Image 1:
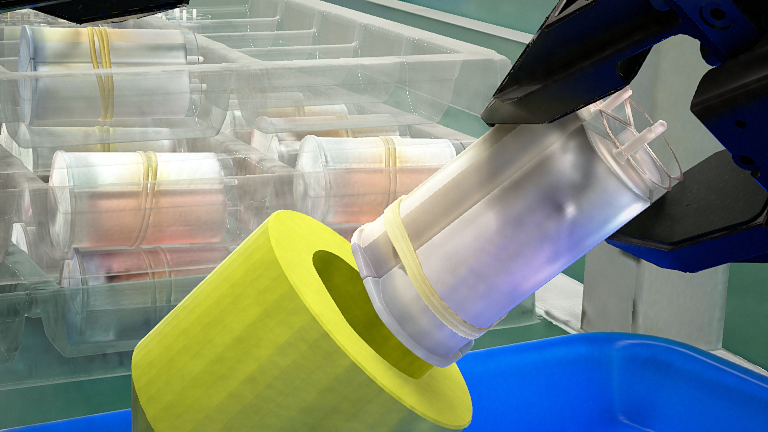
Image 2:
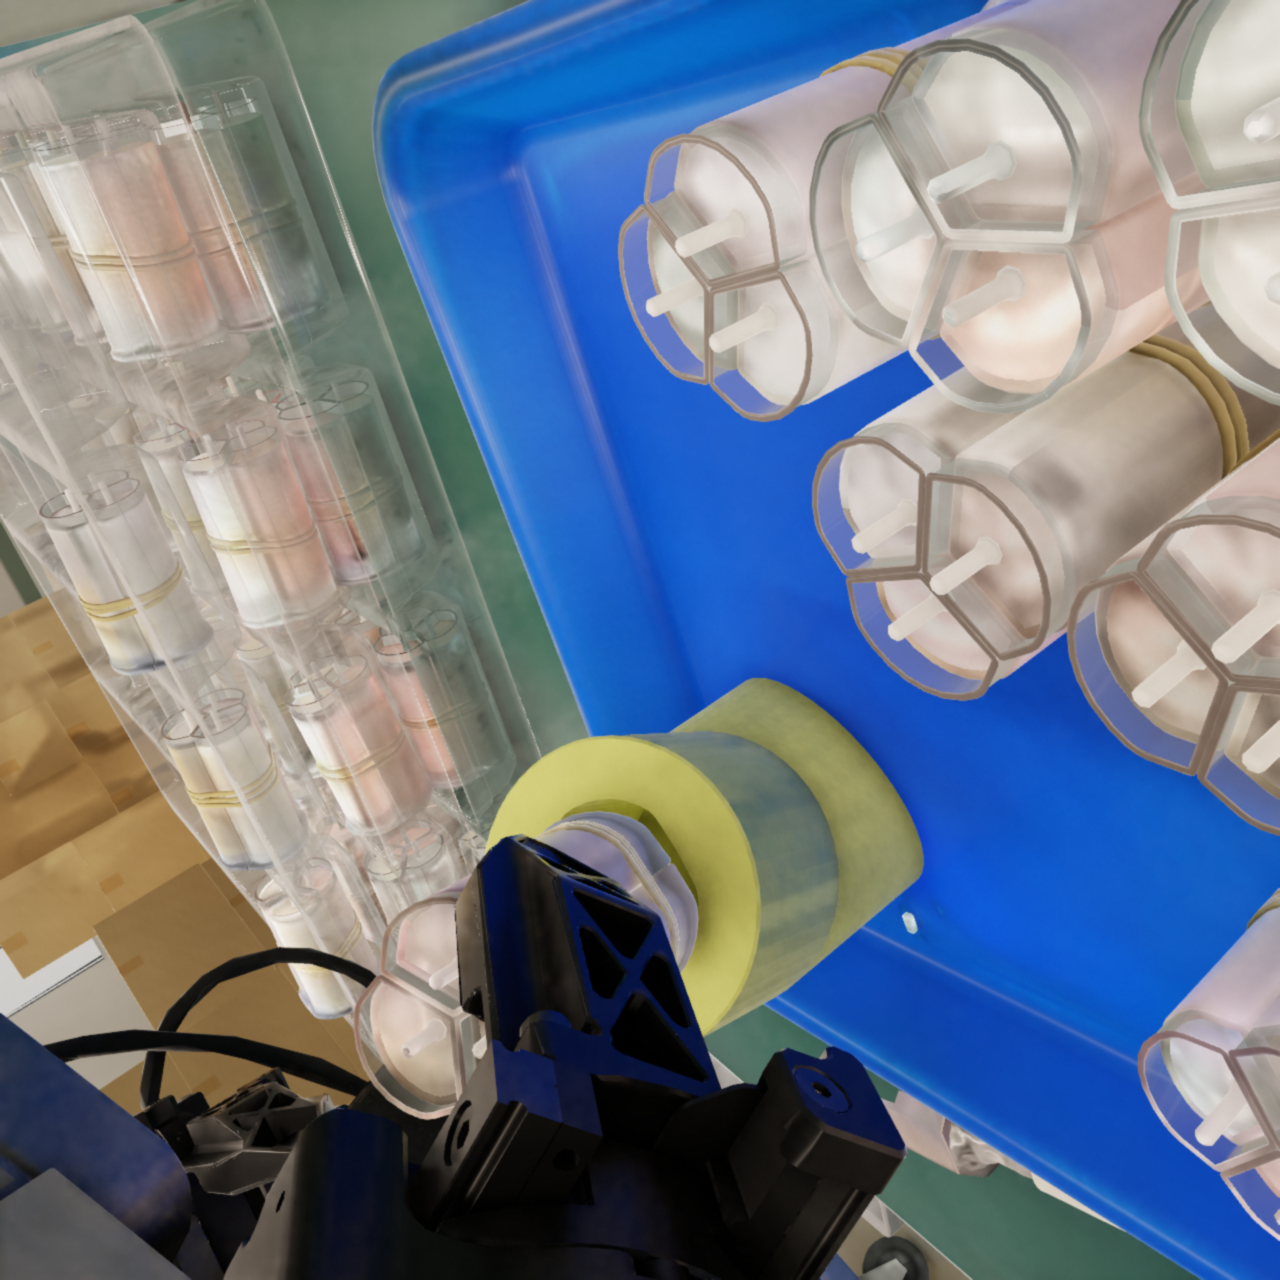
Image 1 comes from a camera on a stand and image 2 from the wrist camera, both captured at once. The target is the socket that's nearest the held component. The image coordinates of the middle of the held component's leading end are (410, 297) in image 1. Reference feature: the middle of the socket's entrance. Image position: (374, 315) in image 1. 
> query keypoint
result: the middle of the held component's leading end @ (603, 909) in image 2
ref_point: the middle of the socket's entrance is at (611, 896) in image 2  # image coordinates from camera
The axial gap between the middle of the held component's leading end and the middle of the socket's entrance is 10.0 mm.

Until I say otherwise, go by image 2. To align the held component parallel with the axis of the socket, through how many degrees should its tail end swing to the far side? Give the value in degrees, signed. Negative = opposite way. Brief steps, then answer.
Leading end at (603, 909)
50 mm back along its center line: (494, 988)
If it were straight, that would be at (446, 955)
The difference has a component of 34.9 px to the near side
At about 5.09 px/mm, that's 34.9 / 5.09 = 6.9 mm
Its tail end leans asin(6.9 / 50) = 8° that way, so its leading end points to the far side
=> 8
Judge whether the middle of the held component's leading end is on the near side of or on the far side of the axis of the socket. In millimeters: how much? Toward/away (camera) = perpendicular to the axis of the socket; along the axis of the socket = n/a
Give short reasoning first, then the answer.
Image 2: leading end at (603, 909), socket at (611, 896)
Image 1: leading end at (410, 297), socket at (374, 315)
Let g be the gap along the axis, d the offset away from image 2's camera, and s the offset downward in image 2
s ≈ 2.0 mm
In image 2 it looks 2.1 mm out along the axis: 0.51 g + 0.86 d - 0.01 s = 2.1
In image 1 it looks 8.7 mm out along the axis: 0.96 g + 0.1 d - 0.26 s = 8.7
Solving: g = 10.0 mm, d = -3.4 mm
=> 3.4 mm to the near side
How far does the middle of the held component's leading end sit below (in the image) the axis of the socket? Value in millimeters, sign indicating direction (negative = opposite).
2.0
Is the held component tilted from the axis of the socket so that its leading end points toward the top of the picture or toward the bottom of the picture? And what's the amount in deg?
8° up
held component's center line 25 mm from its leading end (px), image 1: (493, 233)
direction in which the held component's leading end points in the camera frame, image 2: [0.31, -0.04, 0.95]
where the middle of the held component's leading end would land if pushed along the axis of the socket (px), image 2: (628, 902)
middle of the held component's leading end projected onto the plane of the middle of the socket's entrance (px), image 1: (379, 326)
